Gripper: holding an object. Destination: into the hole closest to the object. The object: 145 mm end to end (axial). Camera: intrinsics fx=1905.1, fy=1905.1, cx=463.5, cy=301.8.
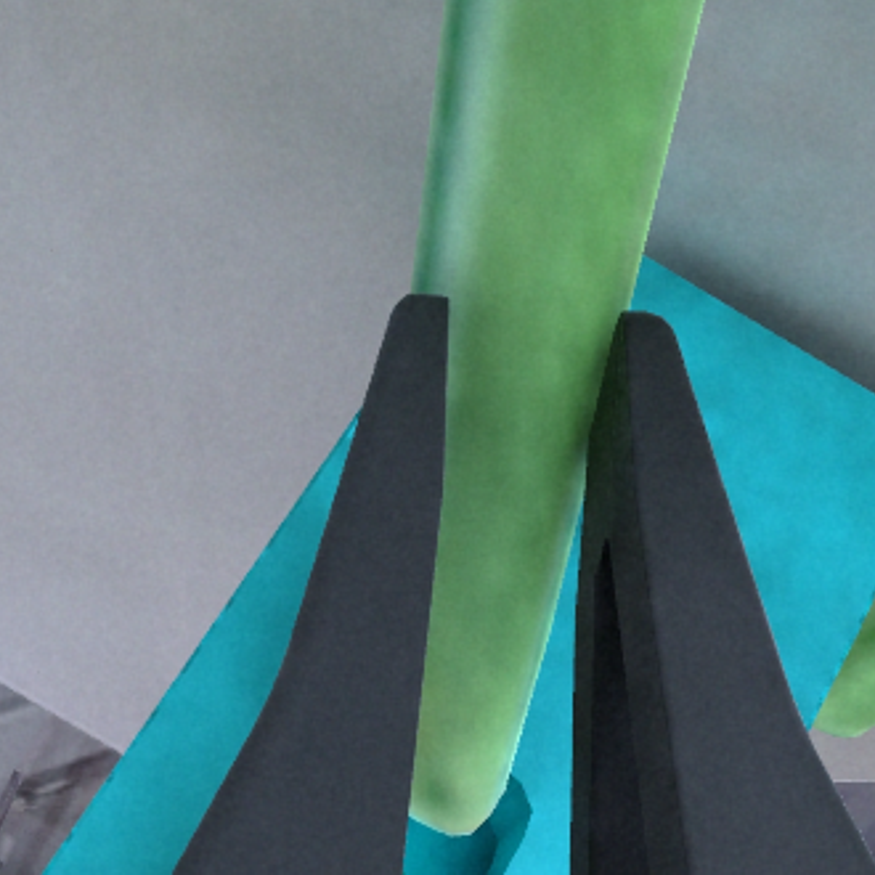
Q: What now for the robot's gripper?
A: Swing the object's tail end 4° right and 16° down in the image, pivoting on its leading end. Then guide it straight in.
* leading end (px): (432, 788)
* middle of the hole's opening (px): (434, 806)
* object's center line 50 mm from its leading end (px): (485, 490)
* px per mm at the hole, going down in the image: 9.8
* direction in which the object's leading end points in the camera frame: [-0.10, 0.67, 0.74]
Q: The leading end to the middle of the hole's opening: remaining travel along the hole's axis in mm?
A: Unclear when looking along the axis: about 0 to 12 mm. A side view would help.
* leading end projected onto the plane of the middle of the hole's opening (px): (419, 804)
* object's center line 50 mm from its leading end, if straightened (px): (538, 651)
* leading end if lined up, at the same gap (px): (446, 791)
